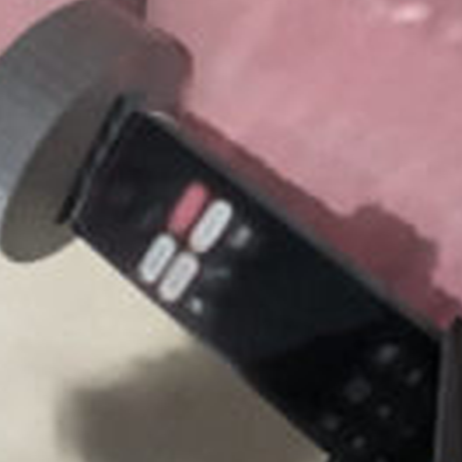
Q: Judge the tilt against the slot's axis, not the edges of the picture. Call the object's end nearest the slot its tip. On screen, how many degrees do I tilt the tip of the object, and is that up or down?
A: 2°, down
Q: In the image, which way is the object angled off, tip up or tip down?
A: Tip up
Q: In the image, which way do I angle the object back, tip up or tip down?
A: Tip down
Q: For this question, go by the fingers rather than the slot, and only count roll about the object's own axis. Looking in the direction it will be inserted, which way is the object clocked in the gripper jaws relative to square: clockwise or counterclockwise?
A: Clockwise
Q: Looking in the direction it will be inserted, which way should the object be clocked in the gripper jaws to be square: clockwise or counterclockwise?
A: Counterclockwise
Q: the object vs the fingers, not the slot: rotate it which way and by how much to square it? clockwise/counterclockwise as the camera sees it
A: counterclockwise, 5°
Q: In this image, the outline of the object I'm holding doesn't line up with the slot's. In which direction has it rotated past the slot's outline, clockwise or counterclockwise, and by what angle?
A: Clockwise, 5°.
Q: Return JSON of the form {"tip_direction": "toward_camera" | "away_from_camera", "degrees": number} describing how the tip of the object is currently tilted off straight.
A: {"tip_direction": "away_from_camera", "degrees": 3}
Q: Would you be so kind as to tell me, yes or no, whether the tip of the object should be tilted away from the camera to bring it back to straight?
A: No
